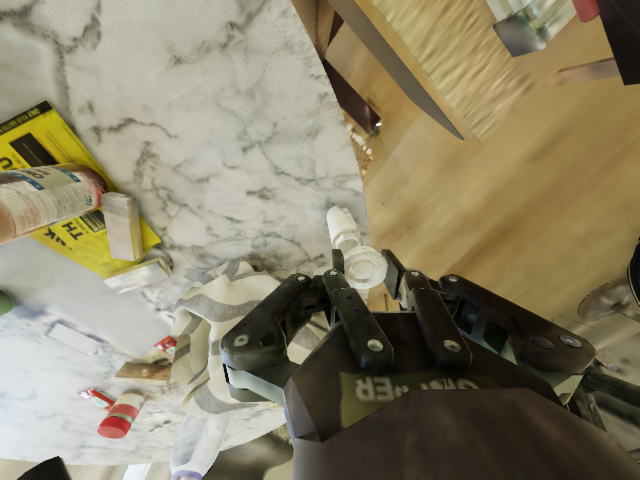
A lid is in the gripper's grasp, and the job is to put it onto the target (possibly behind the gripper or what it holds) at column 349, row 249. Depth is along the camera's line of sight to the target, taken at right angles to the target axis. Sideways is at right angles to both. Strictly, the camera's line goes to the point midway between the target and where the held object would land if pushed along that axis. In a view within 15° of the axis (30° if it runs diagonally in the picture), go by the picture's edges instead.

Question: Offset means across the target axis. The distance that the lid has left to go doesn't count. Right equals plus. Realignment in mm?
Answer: -5.6 mm
